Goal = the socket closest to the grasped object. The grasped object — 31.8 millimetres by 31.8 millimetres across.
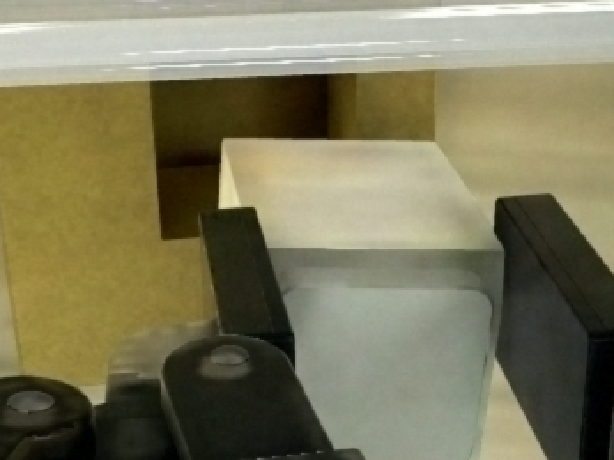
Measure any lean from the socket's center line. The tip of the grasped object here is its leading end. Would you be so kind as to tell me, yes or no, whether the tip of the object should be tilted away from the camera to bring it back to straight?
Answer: No
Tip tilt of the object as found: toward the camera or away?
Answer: As found, the tip is tilted 6° away from the camera.
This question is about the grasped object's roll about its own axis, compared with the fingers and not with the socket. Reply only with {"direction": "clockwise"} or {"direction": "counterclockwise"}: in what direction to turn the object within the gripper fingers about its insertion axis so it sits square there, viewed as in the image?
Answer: {"direction": "counterclockwise"}
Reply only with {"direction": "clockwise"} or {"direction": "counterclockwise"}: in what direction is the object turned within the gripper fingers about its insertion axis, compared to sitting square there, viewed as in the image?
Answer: {"direction": "clockwise"}
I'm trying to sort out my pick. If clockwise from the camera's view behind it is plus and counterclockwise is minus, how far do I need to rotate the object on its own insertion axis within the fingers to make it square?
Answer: -5°
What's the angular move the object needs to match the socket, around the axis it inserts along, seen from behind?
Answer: 6 degrees counterclockwise
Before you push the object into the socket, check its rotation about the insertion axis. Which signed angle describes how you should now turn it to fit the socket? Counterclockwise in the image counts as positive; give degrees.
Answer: +6°
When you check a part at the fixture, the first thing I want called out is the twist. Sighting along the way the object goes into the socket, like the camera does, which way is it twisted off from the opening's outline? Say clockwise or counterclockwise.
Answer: clockwise
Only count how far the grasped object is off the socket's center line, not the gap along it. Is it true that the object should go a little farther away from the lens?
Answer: No
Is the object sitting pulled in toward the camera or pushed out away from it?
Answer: Pushed out away from the camera, 8.6 mm.
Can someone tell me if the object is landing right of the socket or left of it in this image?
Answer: It's landing right of it.
